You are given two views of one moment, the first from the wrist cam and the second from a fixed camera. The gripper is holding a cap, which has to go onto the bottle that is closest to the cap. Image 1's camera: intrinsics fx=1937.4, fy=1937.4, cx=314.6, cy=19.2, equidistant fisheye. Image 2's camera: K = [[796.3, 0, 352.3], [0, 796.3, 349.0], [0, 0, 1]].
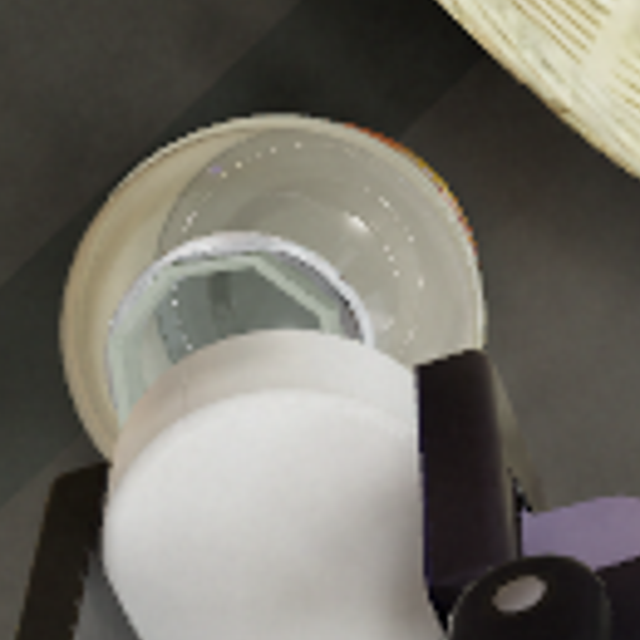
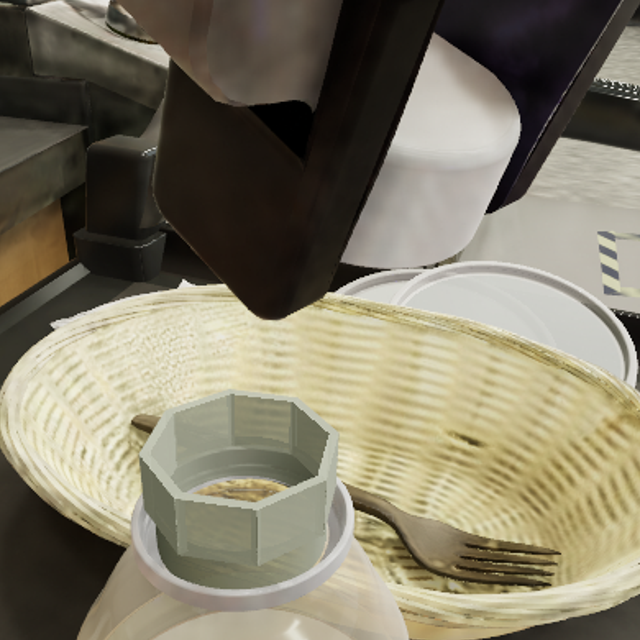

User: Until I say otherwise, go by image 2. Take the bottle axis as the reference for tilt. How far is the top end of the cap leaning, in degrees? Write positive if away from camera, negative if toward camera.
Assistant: -14°

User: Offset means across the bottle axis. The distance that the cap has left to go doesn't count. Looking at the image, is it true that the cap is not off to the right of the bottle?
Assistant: No

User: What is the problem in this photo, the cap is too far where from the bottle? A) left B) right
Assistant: B

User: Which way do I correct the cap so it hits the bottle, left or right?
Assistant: left

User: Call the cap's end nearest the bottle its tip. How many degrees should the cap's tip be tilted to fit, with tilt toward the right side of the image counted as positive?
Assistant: 12°

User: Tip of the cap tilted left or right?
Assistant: Left
